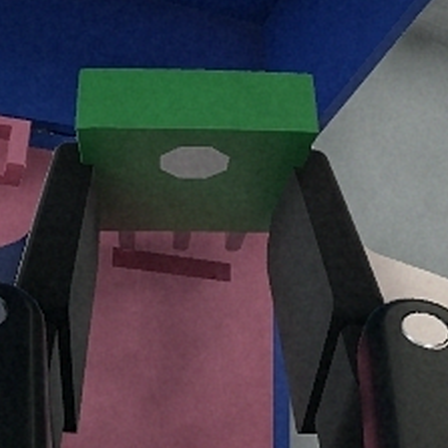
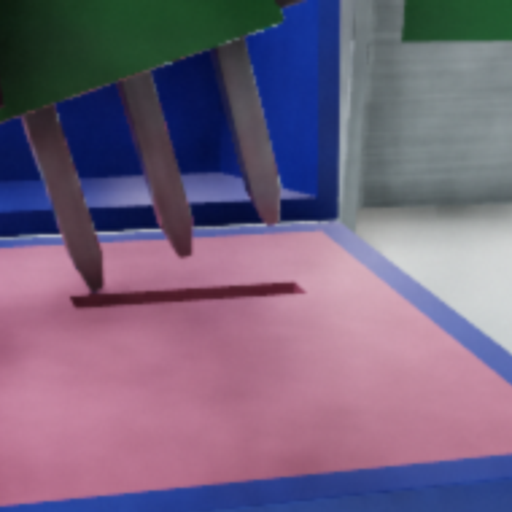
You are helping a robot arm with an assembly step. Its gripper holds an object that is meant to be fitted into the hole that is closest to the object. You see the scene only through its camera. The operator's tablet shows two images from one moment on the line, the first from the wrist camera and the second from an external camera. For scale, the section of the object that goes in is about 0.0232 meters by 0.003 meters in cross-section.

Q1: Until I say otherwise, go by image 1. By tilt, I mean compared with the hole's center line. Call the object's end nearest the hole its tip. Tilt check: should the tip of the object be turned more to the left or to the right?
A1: left
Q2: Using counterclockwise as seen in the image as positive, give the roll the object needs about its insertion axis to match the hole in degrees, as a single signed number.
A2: -2
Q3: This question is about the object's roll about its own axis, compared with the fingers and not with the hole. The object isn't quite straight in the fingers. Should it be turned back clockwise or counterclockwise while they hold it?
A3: It should be turned back clockwise, 2 degrees.
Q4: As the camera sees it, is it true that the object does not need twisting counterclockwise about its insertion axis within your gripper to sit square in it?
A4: Yes
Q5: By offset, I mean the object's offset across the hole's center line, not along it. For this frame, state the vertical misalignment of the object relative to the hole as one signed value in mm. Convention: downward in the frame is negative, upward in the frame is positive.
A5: +2 mm
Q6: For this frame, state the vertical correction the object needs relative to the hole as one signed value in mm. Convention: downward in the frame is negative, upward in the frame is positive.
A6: -2 mm
